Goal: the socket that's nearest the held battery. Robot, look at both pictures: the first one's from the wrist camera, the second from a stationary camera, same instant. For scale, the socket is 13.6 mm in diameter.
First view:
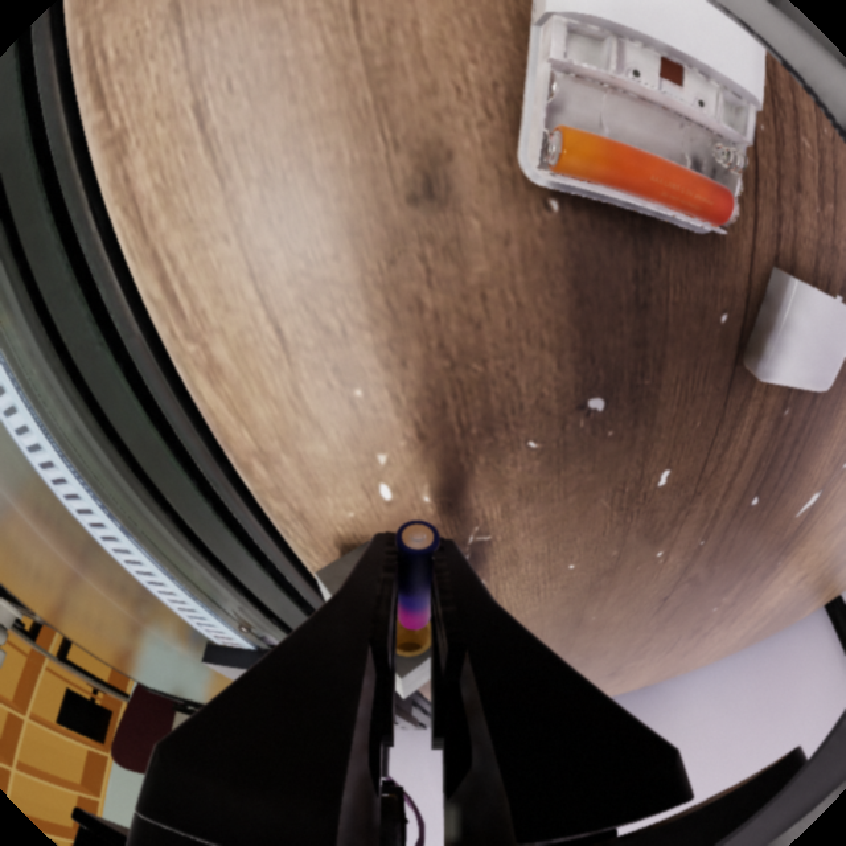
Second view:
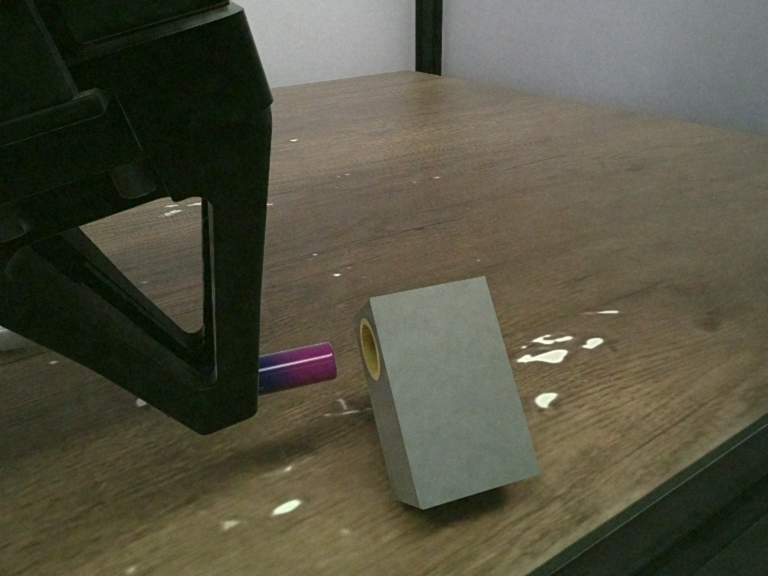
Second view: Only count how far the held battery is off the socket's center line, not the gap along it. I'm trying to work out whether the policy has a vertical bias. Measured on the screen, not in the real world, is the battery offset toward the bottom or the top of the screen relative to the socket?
Bottom
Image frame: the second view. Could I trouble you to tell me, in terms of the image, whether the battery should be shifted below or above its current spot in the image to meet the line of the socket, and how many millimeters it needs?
Above, 0.8 mm
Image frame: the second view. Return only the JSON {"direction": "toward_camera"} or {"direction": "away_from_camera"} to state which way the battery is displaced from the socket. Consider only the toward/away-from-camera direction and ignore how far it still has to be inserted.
{"direction": "away_from_camera"}
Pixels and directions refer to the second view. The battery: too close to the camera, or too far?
Too far
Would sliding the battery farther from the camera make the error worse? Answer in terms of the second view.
Yes
